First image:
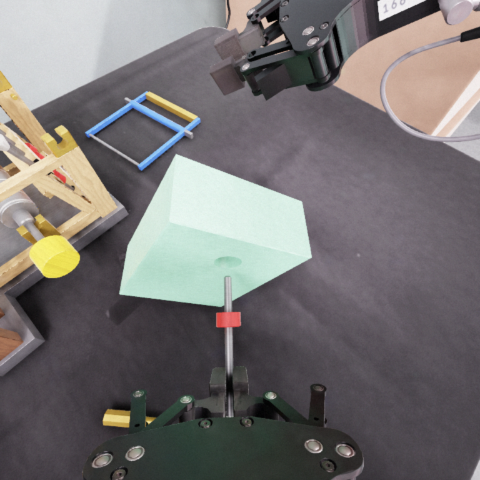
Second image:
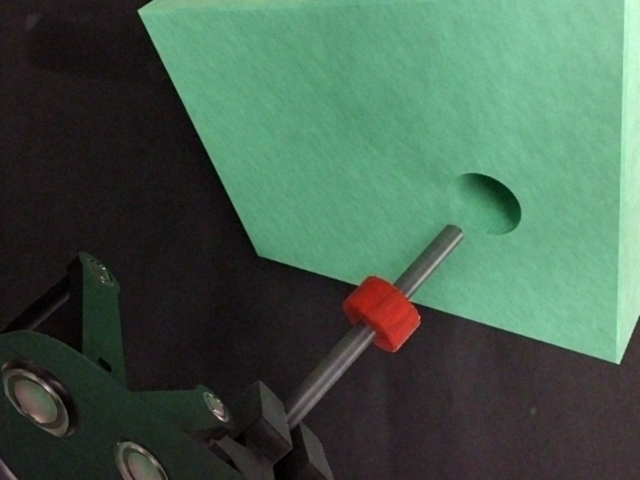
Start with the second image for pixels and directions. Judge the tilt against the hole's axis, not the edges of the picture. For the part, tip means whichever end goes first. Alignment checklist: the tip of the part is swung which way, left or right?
right
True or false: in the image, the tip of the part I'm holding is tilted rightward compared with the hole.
True
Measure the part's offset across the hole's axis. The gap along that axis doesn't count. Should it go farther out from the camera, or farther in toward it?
Farther in toward the camera, 2 mm.
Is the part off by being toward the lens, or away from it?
Away from the lens, 2 mm.
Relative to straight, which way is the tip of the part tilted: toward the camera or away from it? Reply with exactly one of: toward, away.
toward
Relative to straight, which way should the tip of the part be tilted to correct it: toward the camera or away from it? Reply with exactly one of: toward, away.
away
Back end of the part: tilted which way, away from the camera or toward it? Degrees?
Away from the camera, 12.5°
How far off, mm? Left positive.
2 mm
